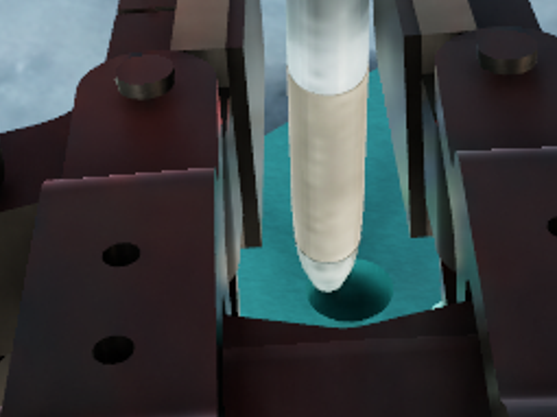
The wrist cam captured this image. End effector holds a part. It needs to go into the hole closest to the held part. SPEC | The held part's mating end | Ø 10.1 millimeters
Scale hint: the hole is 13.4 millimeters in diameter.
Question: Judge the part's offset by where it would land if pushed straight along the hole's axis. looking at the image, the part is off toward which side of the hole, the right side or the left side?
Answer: the left side
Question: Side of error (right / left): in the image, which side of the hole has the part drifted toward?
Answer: Left
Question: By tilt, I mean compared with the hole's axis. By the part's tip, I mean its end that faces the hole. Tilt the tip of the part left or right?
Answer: Right
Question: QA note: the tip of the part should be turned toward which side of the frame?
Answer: Right
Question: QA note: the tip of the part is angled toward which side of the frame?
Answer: Left
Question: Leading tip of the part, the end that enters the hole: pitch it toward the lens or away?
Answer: Toward the lens
